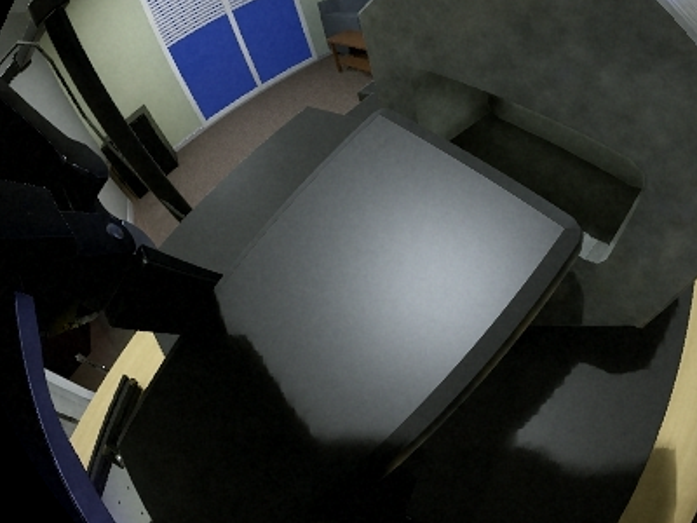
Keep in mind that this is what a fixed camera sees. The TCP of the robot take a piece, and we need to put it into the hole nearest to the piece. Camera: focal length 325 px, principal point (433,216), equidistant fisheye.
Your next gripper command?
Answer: Tilt the piece's tail end 7.3° up in the image and 11.3° toward the camera, pivoting on its leading end. Roll it 4.7° counterclockwise, as seen from its tail end. Shift the piece 9.7 mm toward the camera. Then slide it straight in.

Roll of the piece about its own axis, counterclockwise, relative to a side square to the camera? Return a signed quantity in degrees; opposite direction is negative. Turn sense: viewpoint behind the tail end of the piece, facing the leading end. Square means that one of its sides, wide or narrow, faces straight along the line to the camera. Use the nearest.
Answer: 23.5
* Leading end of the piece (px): (479,183)
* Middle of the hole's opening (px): (506,161)
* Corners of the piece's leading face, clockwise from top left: (385,101), (591,222), (566,265), (413,162)
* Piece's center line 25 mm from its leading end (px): (417,252)
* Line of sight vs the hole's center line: 51.4°
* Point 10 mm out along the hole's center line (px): (481,183)
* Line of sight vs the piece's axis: 69.0°
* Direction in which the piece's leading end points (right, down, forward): [0.65, -0.73, 0.20]
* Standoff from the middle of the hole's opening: 4.4 mm
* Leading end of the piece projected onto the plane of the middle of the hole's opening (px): (489,174)
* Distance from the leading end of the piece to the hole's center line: 9.7 mm
